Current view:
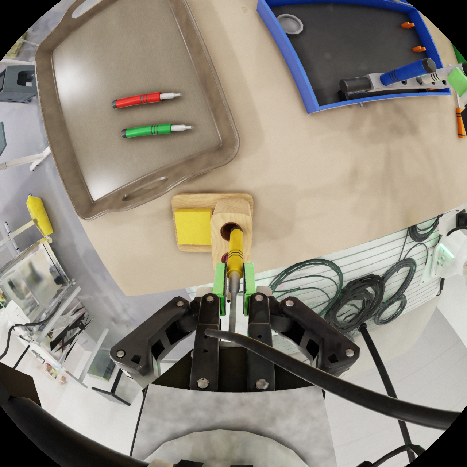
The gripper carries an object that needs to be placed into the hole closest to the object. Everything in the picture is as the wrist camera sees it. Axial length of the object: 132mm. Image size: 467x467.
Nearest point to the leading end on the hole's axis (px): (231, 232)
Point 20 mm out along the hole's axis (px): (230, 240)
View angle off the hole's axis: 26°
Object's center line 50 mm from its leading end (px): (235, 257)

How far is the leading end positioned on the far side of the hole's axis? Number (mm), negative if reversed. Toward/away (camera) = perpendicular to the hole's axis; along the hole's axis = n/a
-2.4
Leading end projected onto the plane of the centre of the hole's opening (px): (236, 230)

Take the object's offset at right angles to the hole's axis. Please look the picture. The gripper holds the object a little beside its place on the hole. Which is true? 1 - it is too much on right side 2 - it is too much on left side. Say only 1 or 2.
1

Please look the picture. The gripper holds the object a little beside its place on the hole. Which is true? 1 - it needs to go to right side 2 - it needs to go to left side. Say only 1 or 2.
2
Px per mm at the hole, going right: 0.9

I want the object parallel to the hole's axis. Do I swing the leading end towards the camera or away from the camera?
Away

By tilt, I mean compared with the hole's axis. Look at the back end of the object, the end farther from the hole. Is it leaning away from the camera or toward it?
Away
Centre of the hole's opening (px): (231, 232)
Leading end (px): (236, 231)

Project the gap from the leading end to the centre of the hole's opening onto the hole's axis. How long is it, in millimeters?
Unclear from this far: probably 0 to 15 mm. A closer look would settle it.
